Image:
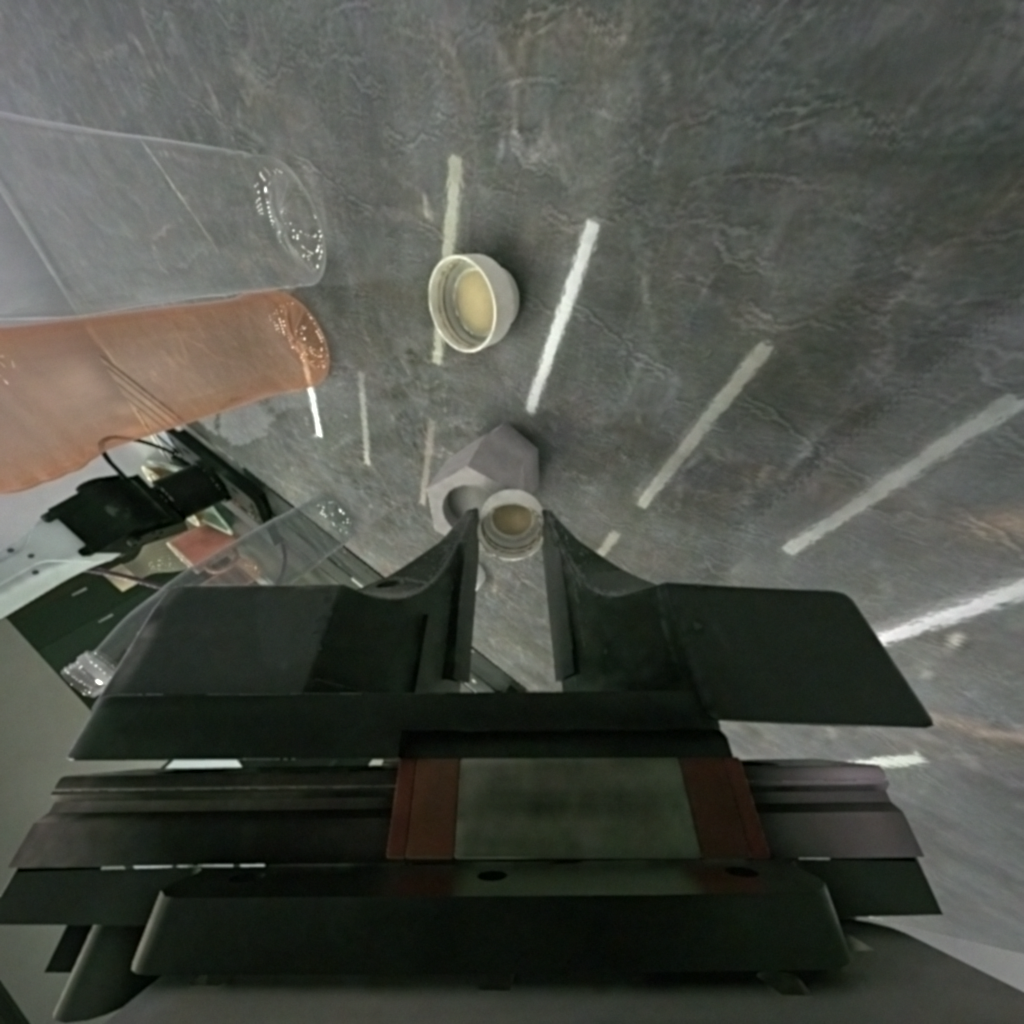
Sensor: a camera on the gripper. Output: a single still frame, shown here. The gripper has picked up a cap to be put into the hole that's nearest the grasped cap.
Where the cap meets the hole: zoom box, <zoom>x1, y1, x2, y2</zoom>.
<zoom>410, 350, 660, 600</zoom>
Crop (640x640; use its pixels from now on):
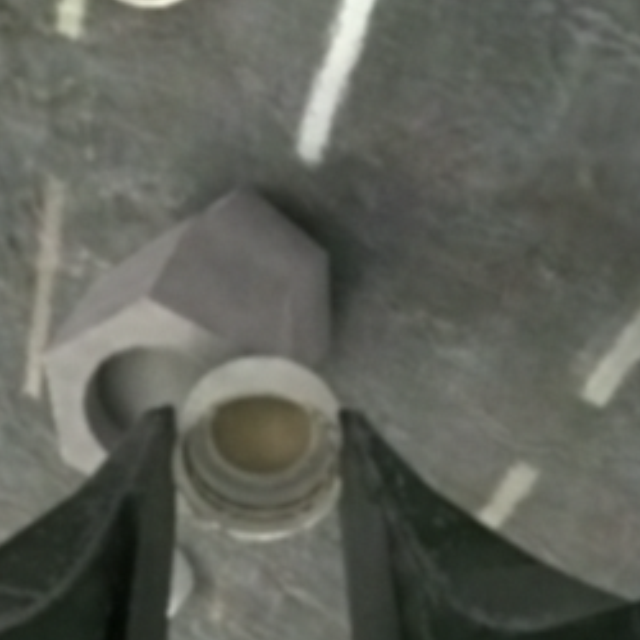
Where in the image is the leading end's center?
(261, 426)
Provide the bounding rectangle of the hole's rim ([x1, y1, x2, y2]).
[83, 344, 240, 480]
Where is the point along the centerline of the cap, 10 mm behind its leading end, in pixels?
(260, 455)
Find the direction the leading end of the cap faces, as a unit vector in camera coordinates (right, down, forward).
[0.01, -0.48, 0.88]
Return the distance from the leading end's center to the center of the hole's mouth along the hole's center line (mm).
3.4 mm
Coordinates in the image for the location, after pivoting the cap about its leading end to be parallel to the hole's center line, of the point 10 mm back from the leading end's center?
(253, 458)
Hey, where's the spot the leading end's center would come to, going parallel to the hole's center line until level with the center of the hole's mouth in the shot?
(263, 416)
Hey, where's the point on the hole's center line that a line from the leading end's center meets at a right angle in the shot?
(157, 425)
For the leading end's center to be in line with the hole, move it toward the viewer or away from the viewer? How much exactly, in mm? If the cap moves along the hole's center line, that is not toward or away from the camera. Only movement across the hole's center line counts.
Away, 7.1 mm
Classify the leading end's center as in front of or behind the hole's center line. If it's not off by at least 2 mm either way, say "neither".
In front
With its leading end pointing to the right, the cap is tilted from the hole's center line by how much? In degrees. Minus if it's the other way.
-5
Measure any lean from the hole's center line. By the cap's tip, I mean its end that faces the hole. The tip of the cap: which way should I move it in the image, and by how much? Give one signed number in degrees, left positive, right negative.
-5°
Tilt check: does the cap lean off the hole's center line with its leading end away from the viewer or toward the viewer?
Away
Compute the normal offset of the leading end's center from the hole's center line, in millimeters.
19.7 mm
